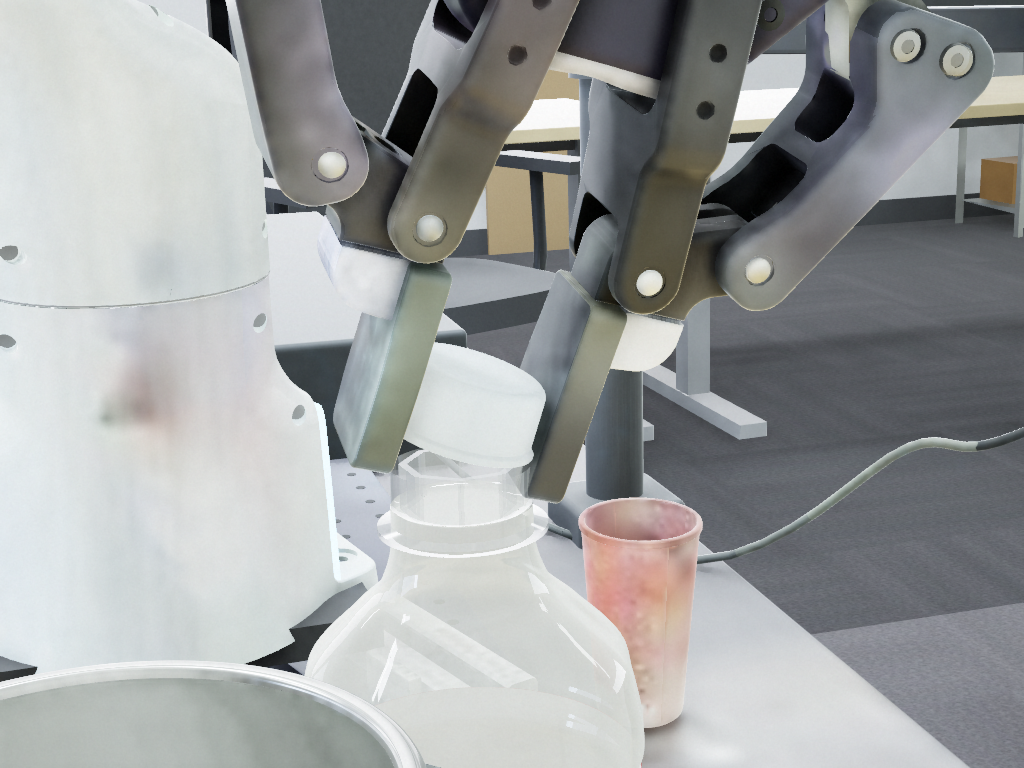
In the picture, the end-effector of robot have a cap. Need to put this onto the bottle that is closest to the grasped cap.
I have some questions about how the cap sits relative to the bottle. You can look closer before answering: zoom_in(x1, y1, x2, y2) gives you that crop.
zoom_in(310, 310, 580, 580)
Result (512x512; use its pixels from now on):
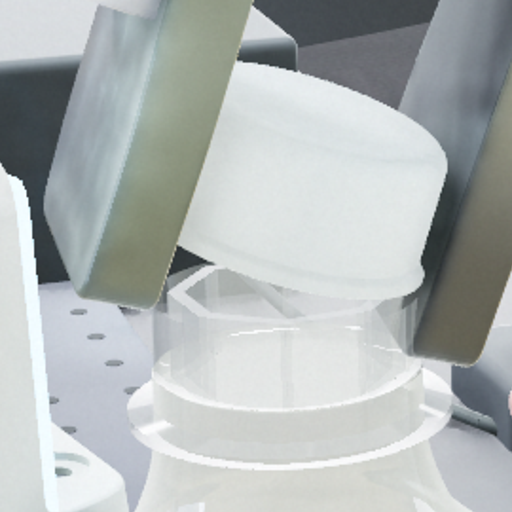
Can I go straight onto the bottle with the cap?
Not yet. Tilt the cap's top 19° left and 3° away from the camera, pivoting on its bottom. Then push it straight on.
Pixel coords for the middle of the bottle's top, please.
[285, 288]
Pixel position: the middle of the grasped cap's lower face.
[275, 233]
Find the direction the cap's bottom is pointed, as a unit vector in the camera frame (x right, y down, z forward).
[-0.30, 0.92, 0.27]
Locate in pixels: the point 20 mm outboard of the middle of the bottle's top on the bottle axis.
[277, 79]
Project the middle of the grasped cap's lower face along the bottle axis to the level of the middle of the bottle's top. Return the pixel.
[277, 287]
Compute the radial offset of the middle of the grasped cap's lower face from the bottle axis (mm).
1 mm
